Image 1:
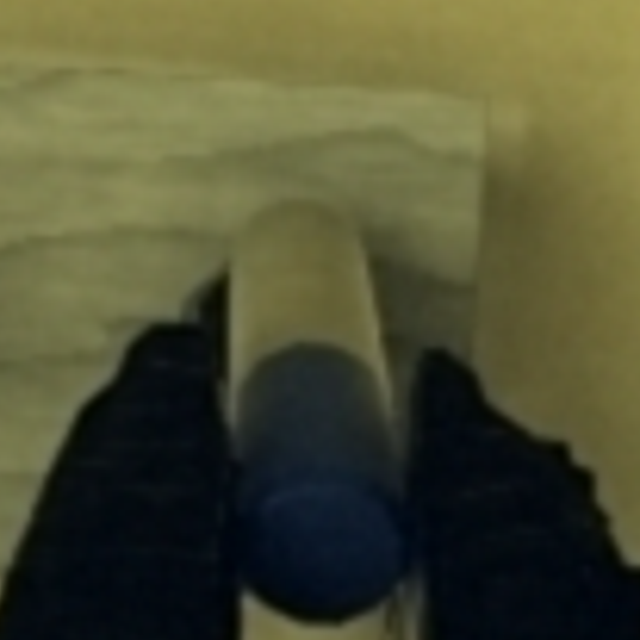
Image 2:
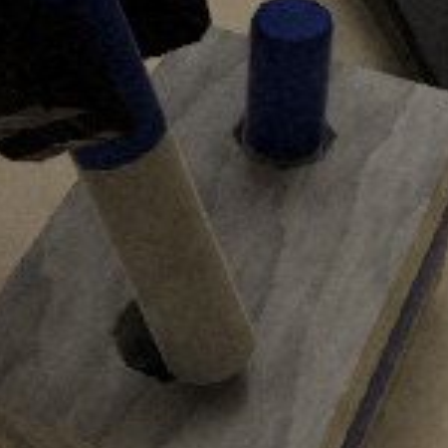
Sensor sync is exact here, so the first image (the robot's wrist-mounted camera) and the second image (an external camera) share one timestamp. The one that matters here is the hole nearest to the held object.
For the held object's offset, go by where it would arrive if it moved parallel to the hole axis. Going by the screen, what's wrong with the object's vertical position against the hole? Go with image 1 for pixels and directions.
It's high
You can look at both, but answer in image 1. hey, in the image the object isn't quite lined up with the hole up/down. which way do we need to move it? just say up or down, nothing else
down
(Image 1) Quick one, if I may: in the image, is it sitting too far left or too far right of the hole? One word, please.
right
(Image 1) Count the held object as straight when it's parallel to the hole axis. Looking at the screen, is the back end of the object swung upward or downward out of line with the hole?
downward
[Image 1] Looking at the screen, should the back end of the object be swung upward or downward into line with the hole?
upward
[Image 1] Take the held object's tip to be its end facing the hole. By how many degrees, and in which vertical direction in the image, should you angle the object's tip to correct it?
19.8° down
